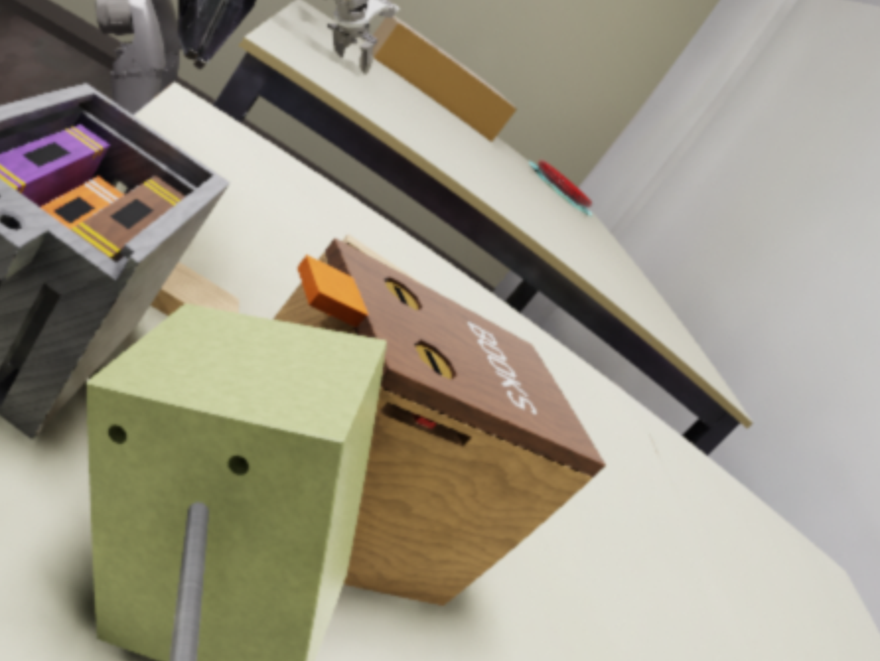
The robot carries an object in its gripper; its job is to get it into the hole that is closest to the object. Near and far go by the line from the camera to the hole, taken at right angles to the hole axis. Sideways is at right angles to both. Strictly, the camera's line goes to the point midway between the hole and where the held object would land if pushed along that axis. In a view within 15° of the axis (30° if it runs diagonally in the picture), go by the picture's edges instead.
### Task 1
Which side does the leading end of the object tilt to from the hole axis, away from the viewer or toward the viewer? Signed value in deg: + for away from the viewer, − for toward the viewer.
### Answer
10
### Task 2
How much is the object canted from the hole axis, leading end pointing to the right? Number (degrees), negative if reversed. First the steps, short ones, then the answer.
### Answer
Leading end at (198, 506)
30 mm back along its center line: (189, 599)
If it were straight, that would be at (135, 594)
The difference has a component of 46.2 px to the right
At about 5.69 px/mm, that's 46.2 / 5.69 = 8.1 mm
Its rear end leans asin(8.1 / 30) = 16° that way, so its leading end points to the left
Answer: -16
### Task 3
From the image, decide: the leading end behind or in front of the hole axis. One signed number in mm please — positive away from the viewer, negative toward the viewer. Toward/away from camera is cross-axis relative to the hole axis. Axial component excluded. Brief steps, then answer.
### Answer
Leading end at (198, 506), hole at (238, 465)
Gap along the axis ≈ 15.9 mm
Pushed straight in, it lands at (225, 469)
Its miss has a component of 10.8 px away from the viewer
Scale that way ≈ 3.56 px/mm
Offset = 10.8 / 3.56 = 3.0 mm
Answer: 3.0
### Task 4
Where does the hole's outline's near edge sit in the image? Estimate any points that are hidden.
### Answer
(243, 457)
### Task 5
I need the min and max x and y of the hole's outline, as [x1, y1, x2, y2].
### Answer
[227, 455, 249, 474]
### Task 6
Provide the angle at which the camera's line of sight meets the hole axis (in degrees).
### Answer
36°
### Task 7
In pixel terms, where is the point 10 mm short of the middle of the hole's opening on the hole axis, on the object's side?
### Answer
(222, 488)
